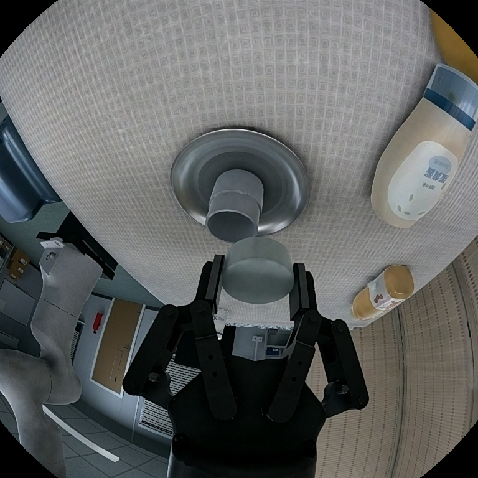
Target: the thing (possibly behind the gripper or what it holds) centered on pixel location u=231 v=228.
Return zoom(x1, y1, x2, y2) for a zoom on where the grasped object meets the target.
zoom(140, 160, 310, 330)
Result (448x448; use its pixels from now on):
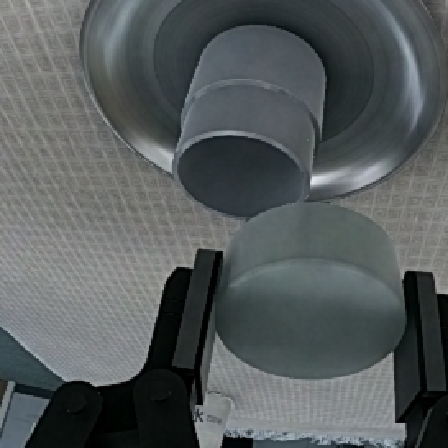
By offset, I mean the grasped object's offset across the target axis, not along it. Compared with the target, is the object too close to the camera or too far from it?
Too far
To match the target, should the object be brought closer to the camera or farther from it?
Closer
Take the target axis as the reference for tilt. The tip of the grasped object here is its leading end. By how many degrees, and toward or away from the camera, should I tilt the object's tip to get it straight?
14 degrees, toward the camera.
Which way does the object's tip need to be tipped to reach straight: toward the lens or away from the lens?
Toward the lens, by 14°.
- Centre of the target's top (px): (240, 180)
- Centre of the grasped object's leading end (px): (311, 270)
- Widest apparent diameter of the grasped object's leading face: 175 px
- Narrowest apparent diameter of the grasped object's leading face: 123 px
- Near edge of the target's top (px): (242, 131)
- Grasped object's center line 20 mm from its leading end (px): (309, 324)
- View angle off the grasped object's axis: 46°
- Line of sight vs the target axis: 52°
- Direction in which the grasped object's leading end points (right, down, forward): [0.09, -0.64, 0.76]
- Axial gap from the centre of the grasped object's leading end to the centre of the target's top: 28.1 mm
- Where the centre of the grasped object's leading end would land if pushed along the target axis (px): (318, 194)
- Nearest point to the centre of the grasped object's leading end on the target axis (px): (225, 254)
